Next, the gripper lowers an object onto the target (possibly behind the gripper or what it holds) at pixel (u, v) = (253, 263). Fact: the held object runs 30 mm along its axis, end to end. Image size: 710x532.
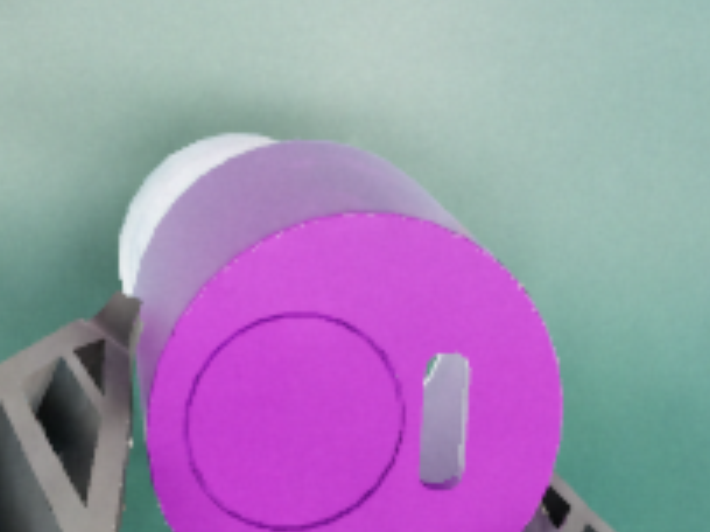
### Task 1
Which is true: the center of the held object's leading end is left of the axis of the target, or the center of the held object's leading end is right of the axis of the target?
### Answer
left
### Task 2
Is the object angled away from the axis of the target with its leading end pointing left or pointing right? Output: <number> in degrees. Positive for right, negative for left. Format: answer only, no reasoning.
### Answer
8
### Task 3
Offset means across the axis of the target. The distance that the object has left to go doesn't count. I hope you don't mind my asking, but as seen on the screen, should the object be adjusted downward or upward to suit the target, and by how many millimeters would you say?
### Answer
Downward, 1 mm
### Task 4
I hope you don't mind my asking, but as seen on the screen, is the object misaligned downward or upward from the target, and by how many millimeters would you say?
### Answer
Upward, 1 mm
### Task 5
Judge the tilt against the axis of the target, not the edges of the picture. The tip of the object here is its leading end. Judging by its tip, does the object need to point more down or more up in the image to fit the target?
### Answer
down
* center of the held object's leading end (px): (301, 304)
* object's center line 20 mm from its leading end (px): (337, 376)
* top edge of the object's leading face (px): (301, 138)
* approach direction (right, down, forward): [-0.33, -0.02, 0.94]
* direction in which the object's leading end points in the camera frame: [-0.20, -0.05, 0.98]
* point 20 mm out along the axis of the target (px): (309, 309)
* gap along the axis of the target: 23 mm
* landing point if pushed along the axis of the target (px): (237, 253)
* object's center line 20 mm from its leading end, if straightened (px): (375, 364)
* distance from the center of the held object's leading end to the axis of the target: 2 mm
